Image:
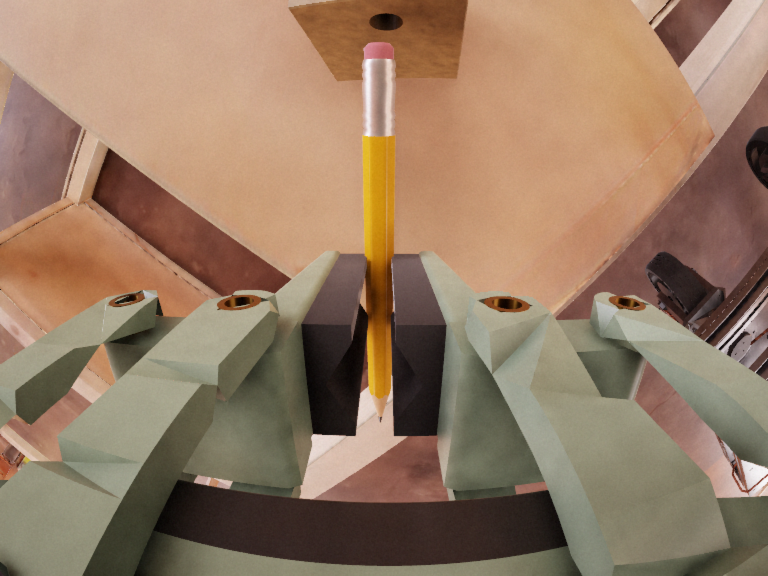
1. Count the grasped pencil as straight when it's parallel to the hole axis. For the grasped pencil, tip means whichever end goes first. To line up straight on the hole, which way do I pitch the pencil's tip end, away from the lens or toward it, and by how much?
Away from the lens, 23.0°

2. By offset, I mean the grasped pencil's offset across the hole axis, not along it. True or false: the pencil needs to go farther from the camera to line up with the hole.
True

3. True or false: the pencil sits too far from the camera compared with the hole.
False

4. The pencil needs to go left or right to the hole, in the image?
Right
